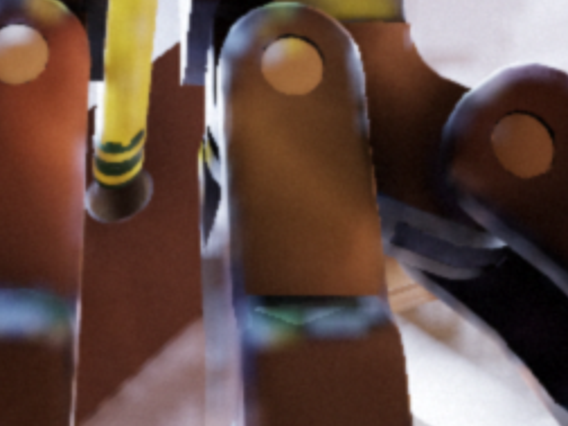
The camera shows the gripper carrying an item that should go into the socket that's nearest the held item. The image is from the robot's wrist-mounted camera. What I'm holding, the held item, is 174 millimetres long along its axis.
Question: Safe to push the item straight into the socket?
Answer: No. Tilt the item's back end 3 degrees away from the camera, pivoting on its leading end. Shift the item 1.9 mm away from the camera. Then slide it straight in.
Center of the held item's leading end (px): [119, 173]
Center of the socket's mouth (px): [119, 193]
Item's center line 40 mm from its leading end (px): [130, 20]
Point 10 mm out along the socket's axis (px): [121, 158]
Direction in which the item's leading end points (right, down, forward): [-0.06, 0.66, 0.75]
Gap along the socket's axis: 8.7 mm
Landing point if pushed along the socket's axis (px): [117, 203]
